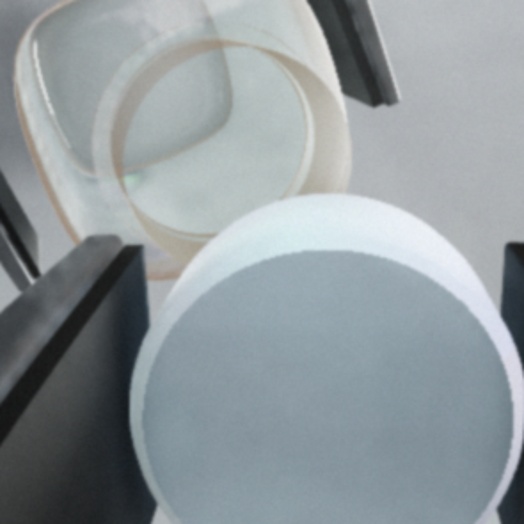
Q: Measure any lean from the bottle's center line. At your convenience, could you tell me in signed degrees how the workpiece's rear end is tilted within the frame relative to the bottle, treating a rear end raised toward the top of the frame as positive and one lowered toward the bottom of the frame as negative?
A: +4°

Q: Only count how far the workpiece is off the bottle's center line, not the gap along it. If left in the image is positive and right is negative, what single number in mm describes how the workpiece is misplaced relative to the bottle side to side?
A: -2.8 mm

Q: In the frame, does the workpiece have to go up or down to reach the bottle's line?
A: It has to go up in the frame.

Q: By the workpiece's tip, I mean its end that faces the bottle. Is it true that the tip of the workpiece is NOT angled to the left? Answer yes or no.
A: yes
